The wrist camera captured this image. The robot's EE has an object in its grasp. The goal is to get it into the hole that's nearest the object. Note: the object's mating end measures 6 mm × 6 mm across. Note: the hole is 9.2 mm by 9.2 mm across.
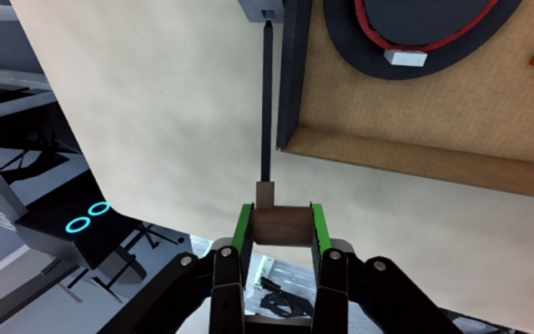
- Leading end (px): (268, 21)
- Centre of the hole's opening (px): (268, 14)
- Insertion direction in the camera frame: [0.17, -0.98, -0.07]
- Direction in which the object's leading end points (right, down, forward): [0.02, -1.00, 0.01]
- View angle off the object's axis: 56.5 deg
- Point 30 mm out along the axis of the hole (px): (261, 59)
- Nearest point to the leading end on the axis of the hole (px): (267, 23)
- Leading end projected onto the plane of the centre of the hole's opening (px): (270, 12)

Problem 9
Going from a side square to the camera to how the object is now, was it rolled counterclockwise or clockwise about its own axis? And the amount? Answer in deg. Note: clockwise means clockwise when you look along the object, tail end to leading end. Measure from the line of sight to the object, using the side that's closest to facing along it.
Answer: Unclear from this view: probably between 15.0 deg clockwise and 29.0 deg counterclockwise. I'd look again from closer, or from another side.

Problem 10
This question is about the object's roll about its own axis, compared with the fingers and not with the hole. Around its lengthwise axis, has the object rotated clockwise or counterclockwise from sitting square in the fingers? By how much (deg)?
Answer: Hard to tell from this view: probably between 17.0 deg clockwise and 27.0 deg counterclockwise. I'd look again from closer, or from another side.

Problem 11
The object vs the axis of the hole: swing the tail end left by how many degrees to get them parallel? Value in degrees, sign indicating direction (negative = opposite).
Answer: 8.4

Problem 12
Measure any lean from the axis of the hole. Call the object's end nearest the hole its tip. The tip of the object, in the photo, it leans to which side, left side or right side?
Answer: left

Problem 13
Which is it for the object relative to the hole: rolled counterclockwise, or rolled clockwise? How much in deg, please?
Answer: Unclear from this view: somewhere between 37.0 deg clockwise and 7.0 deg counterclockwise. A closer look or another angle would help.

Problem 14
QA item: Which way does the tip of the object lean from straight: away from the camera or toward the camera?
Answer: The tip leans 5.8° away from the camera.
